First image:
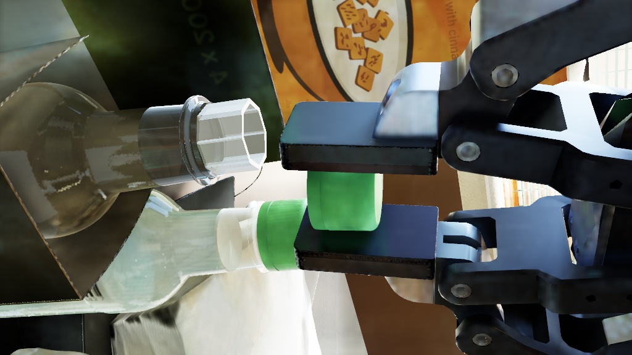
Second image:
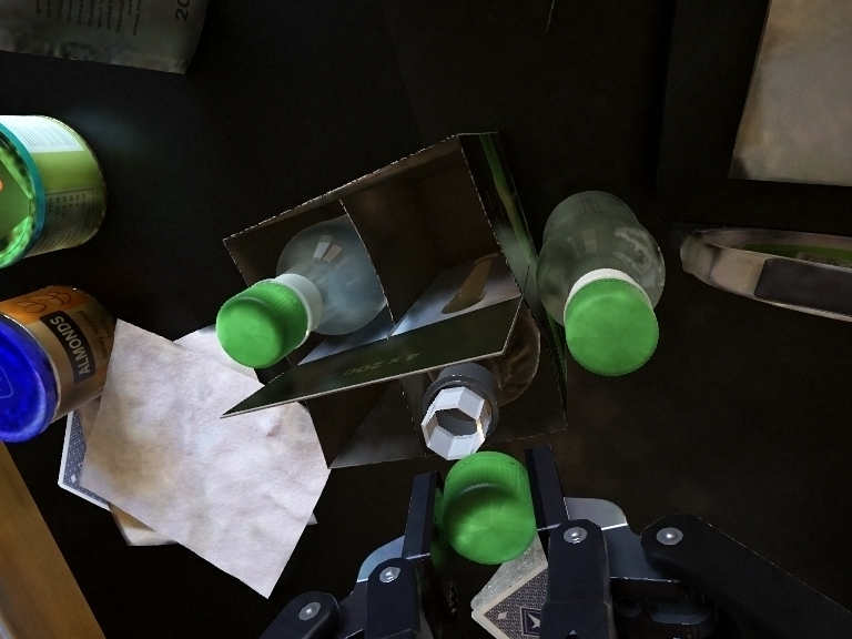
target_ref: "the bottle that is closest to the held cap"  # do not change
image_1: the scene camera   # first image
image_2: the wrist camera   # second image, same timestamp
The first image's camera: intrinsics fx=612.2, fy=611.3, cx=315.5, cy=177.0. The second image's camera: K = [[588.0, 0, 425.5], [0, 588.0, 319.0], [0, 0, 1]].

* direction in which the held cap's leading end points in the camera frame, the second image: [0.08, -0.29, 0.95]
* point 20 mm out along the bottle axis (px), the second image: [439, 465]
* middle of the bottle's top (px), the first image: [254, 134]
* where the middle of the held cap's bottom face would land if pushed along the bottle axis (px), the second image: [495, 458]
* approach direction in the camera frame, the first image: [-0.96, 0.11, 0.26]
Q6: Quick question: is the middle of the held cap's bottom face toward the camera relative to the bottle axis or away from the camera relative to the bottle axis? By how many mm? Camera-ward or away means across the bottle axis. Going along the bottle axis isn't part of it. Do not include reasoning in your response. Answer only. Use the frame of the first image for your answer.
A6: toward, 4.3 mm
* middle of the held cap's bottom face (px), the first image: [316, 182]
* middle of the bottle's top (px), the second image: [452, 432]
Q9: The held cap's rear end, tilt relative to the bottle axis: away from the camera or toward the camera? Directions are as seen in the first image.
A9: away
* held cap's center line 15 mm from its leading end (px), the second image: [489, 522]
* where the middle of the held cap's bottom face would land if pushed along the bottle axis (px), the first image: [256, 188]
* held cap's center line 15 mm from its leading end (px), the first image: [371, 183]
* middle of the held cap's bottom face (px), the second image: [488, 490]
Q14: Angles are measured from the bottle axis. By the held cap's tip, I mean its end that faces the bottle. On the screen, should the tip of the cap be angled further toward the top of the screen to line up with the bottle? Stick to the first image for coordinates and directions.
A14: No
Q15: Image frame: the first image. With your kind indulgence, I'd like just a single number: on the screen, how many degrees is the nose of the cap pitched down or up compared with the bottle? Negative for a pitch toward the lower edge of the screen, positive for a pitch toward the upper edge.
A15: +7°
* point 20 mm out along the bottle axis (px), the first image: [322, 125]
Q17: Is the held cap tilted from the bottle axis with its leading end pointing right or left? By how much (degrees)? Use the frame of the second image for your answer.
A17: left, 7°
